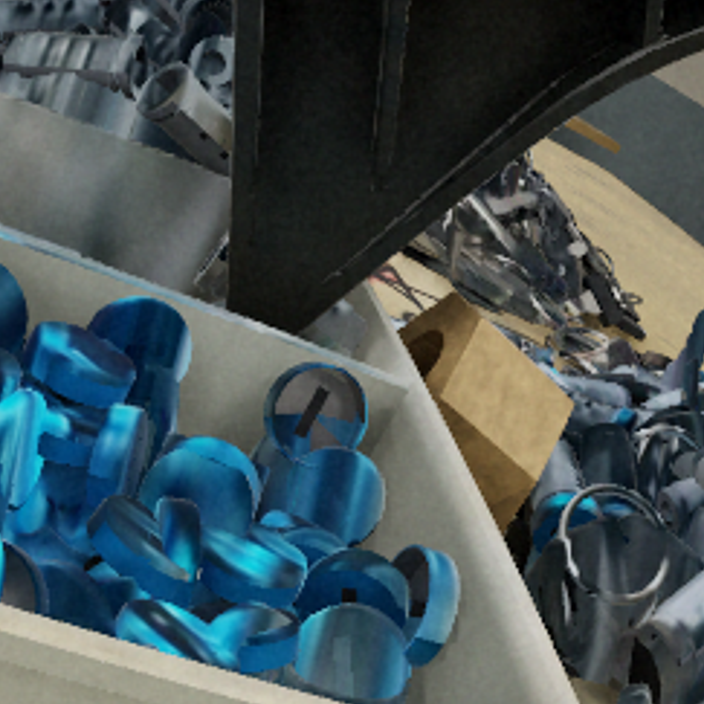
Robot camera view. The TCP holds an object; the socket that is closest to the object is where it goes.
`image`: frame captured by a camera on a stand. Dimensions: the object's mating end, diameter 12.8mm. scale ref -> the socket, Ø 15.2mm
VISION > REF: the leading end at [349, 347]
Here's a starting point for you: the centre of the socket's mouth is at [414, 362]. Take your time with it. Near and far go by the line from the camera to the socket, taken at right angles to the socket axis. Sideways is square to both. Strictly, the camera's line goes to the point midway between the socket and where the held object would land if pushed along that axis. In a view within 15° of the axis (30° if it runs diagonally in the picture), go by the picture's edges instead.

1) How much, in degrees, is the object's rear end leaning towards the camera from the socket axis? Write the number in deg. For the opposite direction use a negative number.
-9
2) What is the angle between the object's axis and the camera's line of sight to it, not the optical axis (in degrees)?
77
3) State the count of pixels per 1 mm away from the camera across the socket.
2.3
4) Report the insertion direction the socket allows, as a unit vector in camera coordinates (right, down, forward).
[0.80, 0.54, 0.27]
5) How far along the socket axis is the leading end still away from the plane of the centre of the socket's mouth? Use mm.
11.3 mm
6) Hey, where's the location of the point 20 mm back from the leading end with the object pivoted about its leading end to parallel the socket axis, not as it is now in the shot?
[267, 281]
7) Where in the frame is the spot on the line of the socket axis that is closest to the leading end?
[371, 326]
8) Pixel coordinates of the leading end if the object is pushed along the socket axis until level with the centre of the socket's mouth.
[392, 382]
